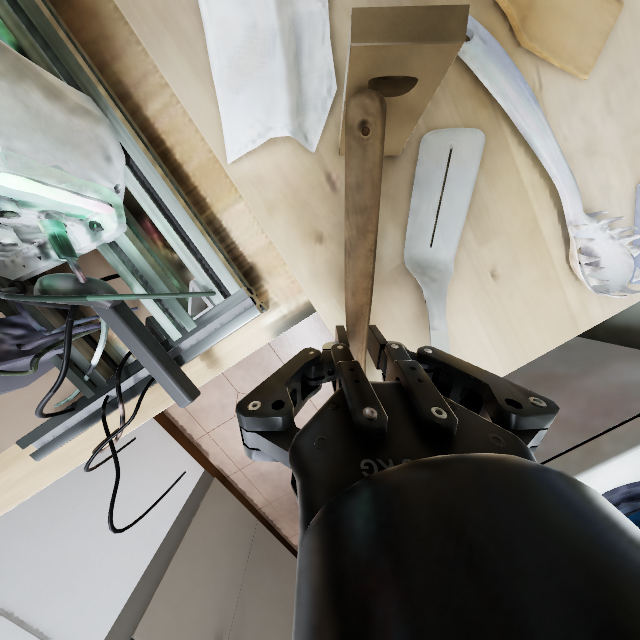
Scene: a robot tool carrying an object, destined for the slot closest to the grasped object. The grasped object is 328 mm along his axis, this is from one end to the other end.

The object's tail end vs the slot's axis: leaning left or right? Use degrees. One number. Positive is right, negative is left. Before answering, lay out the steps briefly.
Leading end at x=365, y=96
50 mm back along its center line: x=362, y=177
If it were straight, that would be at x=361, y=178
The difference has a component of 0.5 px right
At about 1.4 px/mm, that's 0.5 / 1.4 = 0.4 mm
Its tail end leans asin(0.4 / 50) = 0° that way
=> 0

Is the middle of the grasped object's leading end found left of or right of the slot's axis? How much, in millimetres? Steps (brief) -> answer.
Leading end at x=365, y=96, slot at x=391, y=87
Gap along the axis ≈ 2.2 mm
Pushed straight in, it lands at x=365, y=92
Its miss has a component of 25.7 px left
Scale that way ≈ 1.58 px/mm
Offset = 25.7 / 1.58 = 16.3 mm
=> left, 16.3 mm
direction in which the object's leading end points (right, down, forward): [0.00, -0.98, -0.18]
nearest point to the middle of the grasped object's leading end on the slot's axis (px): x=390, y=91
